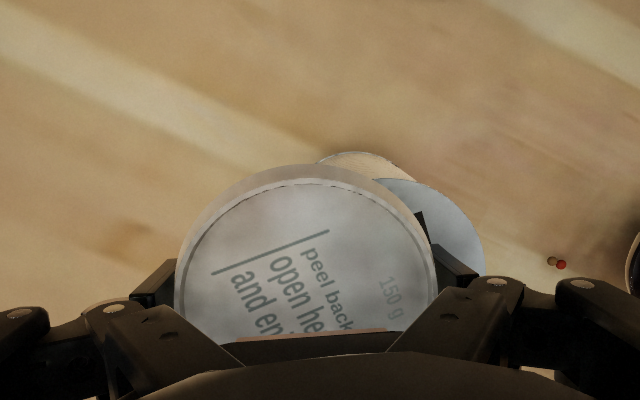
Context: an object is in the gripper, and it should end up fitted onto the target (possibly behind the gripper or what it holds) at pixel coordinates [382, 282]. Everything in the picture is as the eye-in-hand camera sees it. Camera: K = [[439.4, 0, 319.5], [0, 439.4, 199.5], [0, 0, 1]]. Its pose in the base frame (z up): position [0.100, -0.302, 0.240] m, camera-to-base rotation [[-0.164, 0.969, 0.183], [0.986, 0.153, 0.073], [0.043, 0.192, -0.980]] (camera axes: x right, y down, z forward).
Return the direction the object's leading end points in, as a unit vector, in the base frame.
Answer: [-0.06, -0.02, -1.00]
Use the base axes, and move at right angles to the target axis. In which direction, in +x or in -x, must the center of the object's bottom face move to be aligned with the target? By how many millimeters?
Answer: +x, 1.6 mm
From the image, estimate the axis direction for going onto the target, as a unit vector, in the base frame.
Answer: [0.00, 0.00, -1.00]
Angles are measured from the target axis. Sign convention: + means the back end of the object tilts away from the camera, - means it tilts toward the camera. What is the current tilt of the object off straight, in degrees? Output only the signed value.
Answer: +4
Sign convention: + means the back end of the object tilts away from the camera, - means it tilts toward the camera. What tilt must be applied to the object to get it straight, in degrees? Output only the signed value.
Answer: -4
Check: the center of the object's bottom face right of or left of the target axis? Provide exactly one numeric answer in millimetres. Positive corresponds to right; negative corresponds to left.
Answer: -24.8
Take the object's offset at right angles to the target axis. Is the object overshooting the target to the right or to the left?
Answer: left
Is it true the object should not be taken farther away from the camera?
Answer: No
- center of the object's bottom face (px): [307, 291]
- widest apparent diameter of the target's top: 212 px
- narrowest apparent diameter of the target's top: 195 px
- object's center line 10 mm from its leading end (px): [308, 307]
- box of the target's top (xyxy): [276, 177, 486, 377]
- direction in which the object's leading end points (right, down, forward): [-0.06, -0.26, 0.96]
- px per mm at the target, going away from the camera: 2.6
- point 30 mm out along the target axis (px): [401, 321]
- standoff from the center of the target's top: 21.6 mm
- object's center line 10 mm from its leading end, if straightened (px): [307, 305]
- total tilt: 4 degrees
